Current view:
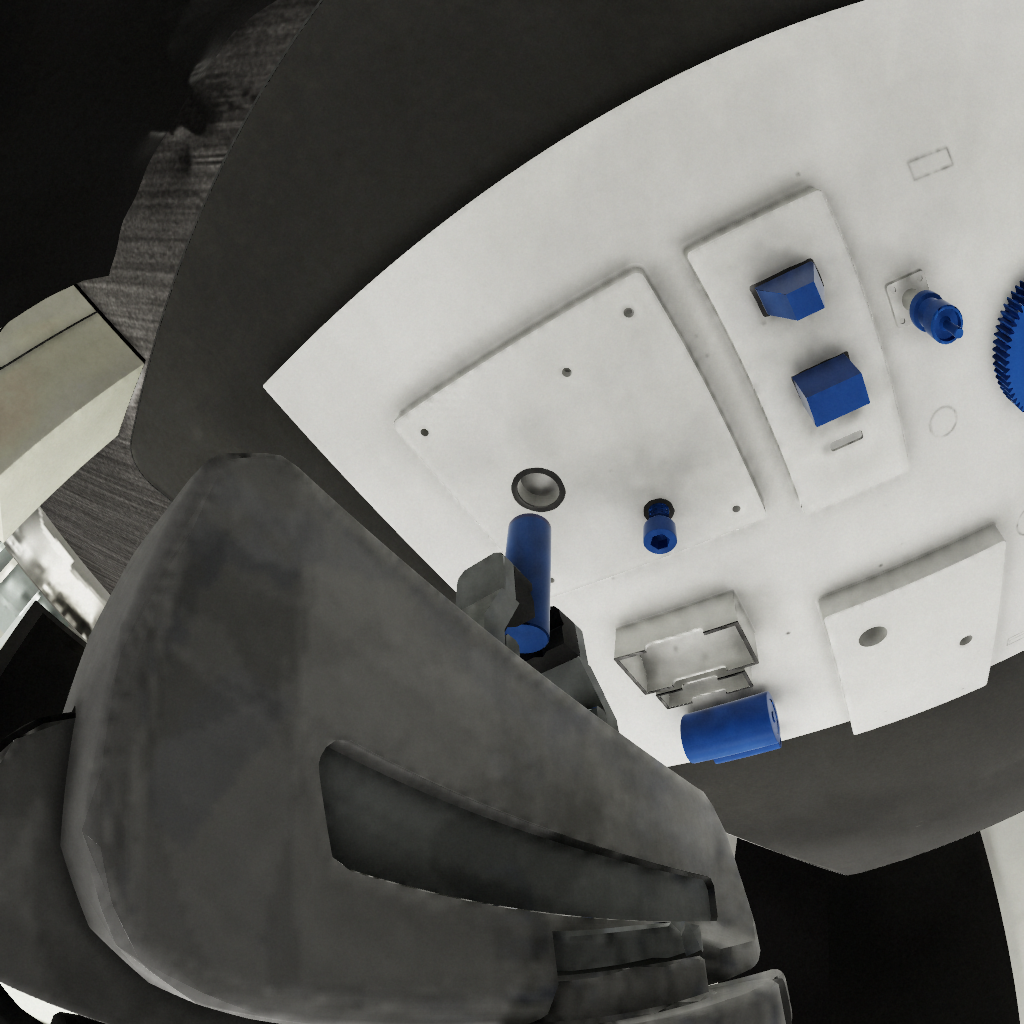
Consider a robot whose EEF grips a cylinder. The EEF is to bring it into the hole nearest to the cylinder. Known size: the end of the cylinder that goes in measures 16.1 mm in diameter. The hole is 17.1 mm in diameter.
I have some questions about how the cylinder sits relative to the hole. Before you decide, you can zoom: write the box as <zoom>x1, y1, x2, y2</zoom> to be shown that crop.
<zoom>420, 410, 650, 640</zoom>
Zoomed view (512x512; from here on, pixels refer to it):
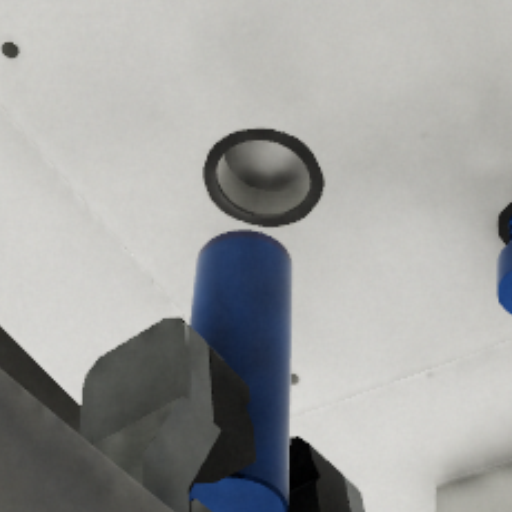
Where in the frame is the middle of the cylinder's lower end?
(244, 264)
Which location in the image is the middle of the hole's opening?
(262, 179)
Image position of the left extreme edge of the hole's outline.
(216, 168)
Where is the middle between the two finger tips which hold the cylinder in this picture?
(227, 418)
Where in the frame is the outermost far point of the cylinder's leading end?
(236, 299)
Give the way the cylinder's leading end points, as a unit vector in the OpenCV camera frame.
[0.06, -0.64, 0.77]
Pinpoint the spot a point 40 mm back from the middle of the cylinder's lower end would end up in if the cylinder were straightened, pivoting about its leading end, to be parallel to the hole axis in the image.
(199, 447)
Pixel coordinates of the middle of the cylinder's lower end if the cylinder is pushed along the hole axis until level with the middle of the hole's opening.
(262, 187)
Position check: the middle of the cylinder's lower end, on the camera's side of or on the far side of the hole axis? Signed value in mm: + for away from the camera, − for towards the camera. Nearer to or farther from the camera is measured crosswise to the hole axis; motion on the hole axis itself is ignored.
1.8
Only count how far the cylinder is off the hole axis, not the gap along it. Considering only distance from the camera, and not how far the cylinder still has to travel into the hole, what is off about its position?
It is too far from the camera
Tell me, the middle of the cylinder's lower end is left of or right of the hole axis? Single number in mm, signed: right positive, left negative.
0.3
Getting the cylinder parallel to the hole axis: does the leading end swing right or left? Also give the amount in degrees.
Right, 7°
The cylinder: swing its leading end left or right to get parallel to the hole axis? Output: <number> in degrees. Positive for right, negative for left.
7
